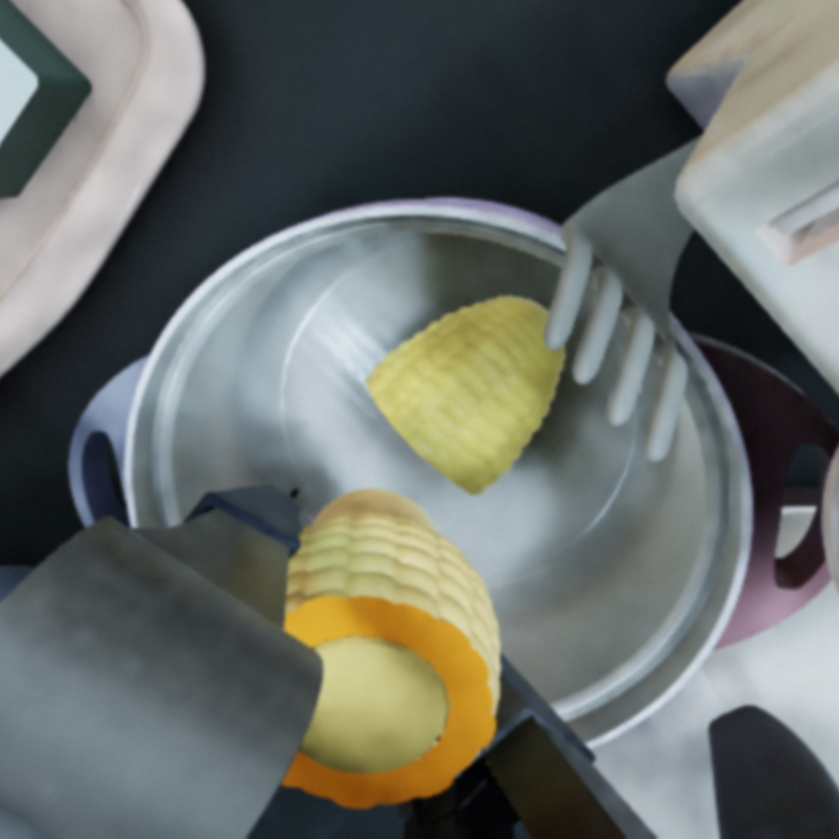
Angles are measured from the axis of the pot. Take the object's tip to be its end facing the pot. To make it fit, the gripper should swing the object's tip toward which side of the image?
Right

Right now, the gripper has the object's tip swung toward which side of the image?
Left

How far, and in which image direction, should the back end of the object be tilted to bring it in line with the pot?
9° to the left

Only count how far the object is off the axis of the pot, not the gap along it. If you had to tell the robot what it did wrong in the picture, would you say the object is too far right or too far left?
I'd say it's too far left.

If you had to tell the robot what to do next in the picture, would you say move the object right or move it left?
I'd say move it right.

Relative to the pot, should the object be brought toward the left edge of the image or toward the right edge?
It should be brought toward the right edge.

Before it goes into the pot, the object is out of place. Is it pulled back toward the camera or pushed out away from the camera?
Pushed out

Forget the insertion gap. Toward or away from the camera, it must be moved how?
Toward the camera
